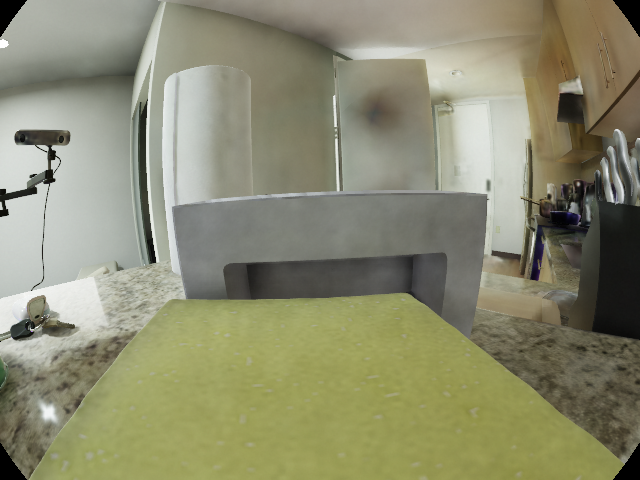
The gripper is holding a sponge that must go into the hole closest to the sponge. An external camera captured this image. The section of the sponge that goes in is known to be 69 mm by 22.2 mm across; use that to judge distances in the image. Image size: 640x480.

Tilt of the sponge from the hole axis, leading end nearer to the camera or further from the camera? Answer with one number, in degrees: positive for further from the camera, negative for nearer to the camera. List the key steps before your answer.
If it were straight, the sponge would be seen about 32° from end-on
It's seen about 30° from end-on
Its back end leans 32 - 30 = 2° nearer to the camera, so its leading end points further from the camera
So: 2

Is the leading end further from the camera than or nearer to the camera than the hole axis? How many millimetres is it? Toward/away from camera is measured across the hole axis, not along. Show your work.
Leading end at [290, 331], hole at [341, 298]
Gap along the axis ≈ 12.9 mm
Pushed straight in, it lands at [292, 310]
Its miss has a component of 7.5 px further from the camera
Scale that way ≈ 2.77 px/mm
Offset = 7.5 / 2.77 = 2.7 mm
So: Further, 2.7 mm

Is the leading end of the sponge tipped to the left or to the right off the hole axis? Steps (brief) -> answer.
Leading end at [290, 331]
30 mm back along its center line: [302, 409]
If it were straight, that would be at [283, 413]
The difference has a component of 19.1 px to the right
At about 5.45 px/mm, that's 19.1 / 5.45 = 3.5 mm
Its back end leans asin(3.5 / 30) = 7° that way, so its leading end points to the left
So: Left

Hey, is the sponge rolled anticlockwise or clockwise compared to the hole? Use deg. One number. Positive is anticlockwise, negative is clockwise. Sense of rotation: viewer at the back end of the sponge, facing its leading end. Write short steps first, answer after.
Across its leading end, its midline runs from [174, 331] to [402, 320]
Matched to the hole, that would run from [176, 336] to [402, 315]
So it's rolled about 3° clockwise
So: -3
